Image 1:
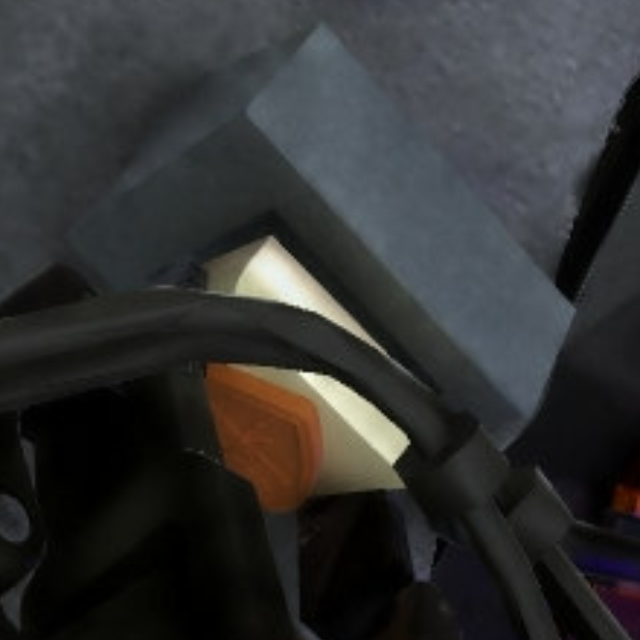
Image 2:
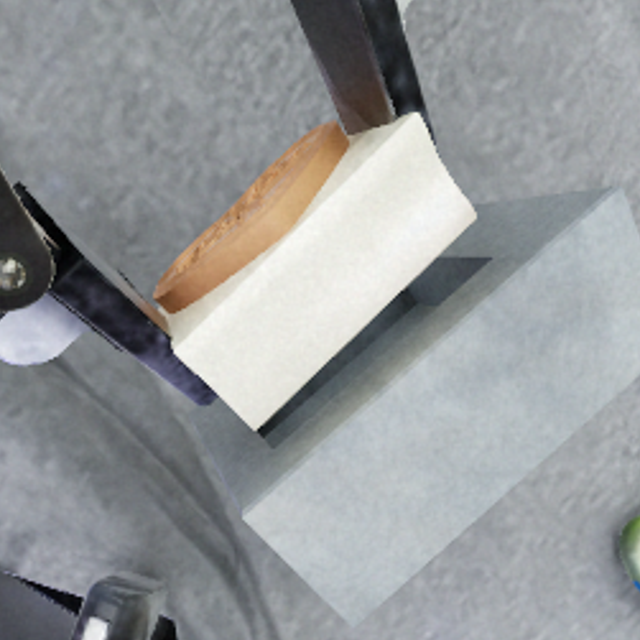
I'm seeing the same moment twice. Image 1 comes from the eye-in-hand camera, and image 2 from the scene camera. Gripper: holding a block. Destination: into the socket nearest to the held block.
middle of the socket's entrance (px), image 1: (285, 332)
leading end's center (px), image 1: (278, 350)
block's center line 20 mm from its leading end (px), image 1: (235, 428)
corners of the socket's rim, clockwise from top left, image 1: (143, 277), (272, 207), (446, 394), (295, 432)
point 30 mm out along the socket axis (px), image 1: (212, 439)
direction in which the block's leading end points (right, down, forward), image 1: [0.42, -0.64, 0.64]
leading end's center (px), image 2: (326, 307)
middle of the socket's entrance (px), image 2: (340, 337)
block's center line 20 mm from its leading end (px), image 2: (254, 216)
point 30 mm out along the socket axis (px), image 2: (242, 199)
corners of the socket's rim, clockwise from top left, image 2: (226, 396), (388, 256), (494, 256), (273, 450)
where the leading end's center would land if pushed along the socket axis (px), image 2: (347, 337)
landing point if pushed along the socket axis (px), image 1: (294, 326)
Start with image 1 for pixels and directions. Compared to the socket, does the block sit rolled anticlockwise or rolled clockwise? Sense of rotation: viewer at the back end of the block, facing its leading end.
clockwise
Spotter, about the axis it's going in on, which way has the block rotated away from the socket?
Clockwise
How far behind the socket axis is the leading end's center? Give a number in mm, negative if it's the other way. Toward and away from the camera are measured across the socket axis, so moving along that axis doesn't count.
-3.8
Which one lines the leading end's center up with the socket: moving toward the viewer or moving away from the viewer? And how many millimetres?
away, 3.8 mm
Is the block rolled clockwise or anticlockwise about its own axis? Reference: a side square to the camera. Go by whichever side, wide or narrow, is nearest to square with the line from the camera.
clockwise
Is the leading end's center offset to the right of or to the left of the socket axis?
right
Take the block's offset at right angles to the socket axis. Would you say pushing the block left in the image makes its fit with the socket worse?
No
